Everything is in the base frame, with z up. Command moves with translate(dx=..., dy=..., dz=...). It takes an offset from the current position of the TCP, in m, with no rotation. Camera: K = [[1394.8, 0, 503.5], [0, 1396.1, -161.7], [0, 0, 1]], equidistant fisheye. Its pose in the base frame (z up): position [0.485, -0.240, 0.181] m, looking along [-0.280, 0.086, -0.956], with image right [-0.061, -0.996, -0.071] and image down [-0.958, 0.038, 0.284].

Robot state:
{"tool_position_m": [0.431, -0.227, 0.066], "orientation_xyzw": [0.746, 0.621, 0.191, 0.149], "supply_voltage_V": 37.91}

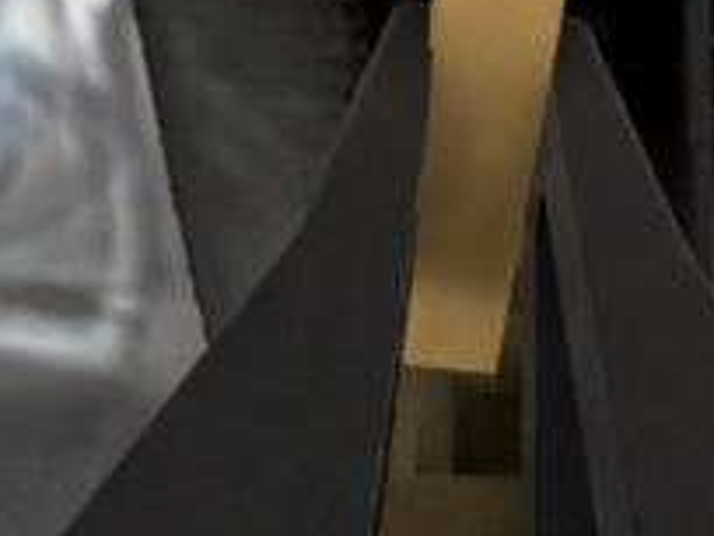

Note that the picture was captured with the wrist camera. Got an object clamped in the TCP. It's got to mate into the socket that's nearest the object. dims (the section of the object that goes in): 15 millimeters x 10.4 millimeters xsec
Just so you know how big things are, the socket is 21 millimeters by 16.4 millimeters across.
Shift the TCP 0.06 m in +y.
translate(dx=0.000, dy=0.060, dz=0.000)
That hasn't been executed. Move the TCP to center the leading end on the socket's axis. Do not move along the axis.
translate(dx=-0.002, dy=-0.002, dz=0.003)
